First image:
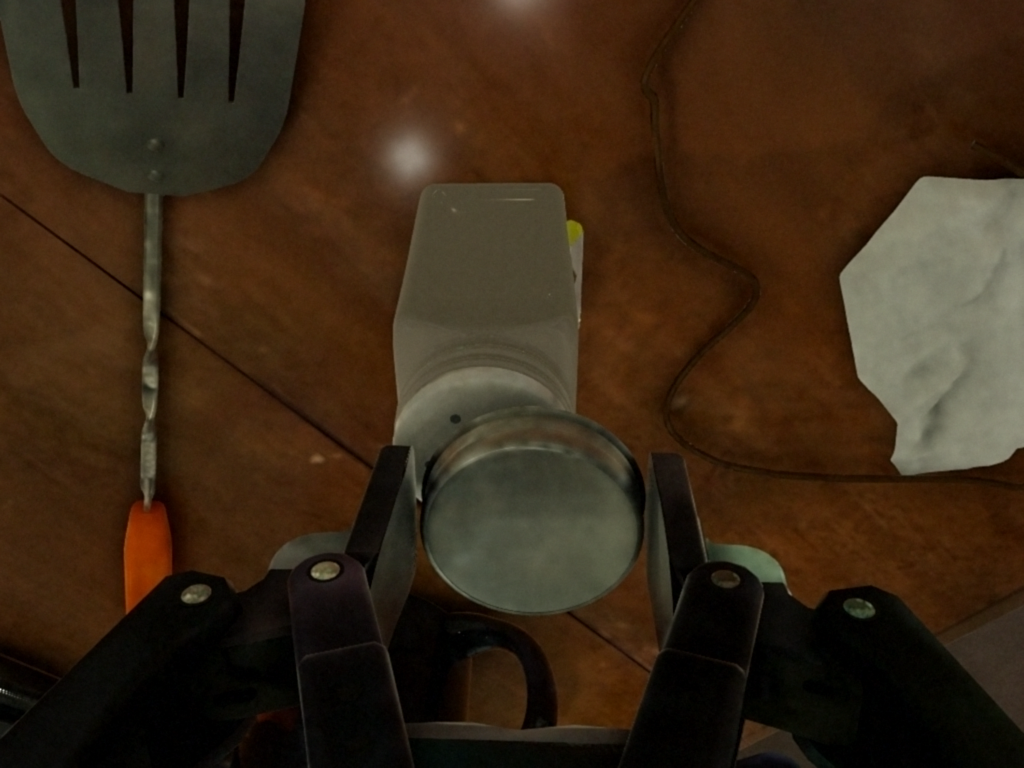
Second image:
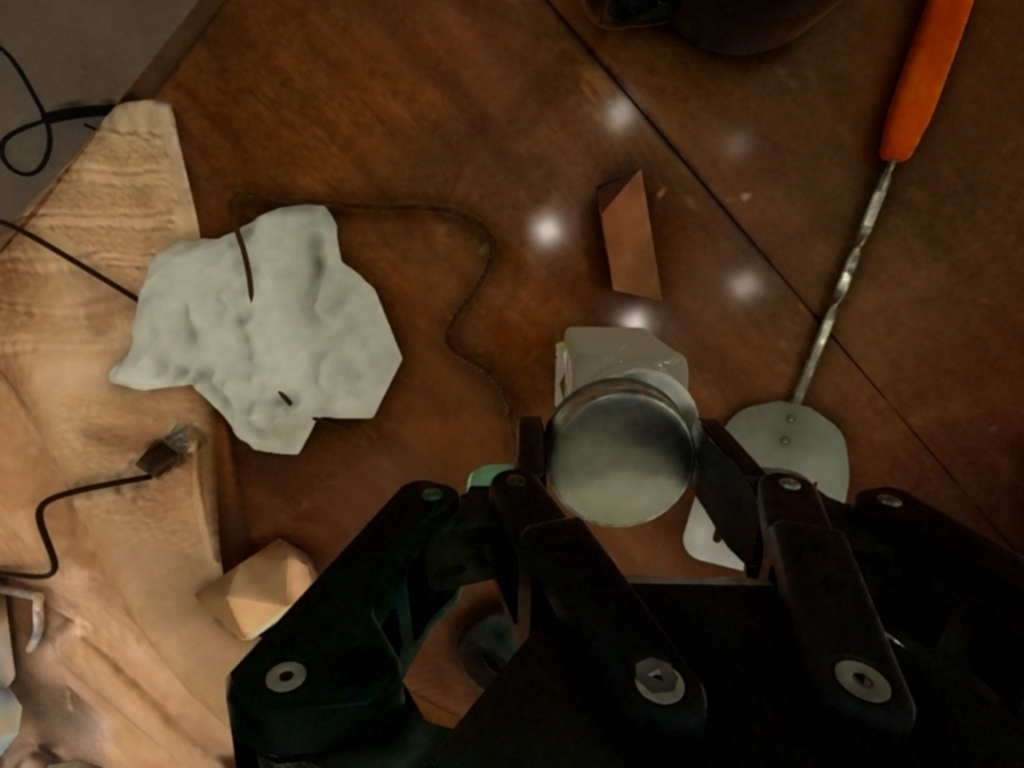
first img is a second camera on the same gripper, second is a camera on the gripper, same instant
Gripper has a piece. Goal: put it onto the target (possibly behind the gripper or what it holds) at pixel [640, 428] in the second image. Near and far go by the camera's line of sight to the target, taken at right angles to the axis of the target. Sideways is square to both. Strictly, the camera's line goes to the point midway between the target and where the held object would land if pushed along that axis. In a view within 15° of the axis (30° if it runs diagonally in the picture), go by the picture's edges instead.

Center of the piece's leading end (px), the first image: (532, 498)
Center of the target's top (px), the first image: (482, 455)
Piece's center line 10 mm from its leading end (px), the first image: (531, 531)
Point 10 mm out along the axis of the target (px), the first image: (480, 486)
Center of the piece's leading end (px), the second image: (614, 447)
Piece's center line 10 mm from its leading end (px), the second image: (620, 460)
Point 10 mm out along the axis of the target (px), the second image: (646, 438)
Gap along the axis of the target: 15.2 mm
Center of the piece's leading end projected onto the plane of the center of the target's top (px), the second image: (607, 431)
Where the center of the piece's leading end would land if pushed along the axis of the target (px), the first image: (532, 451)
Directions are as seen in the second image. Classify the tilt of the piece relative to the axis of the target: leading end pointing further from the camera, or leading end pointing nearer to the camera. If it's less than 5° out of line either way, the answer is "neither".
neither
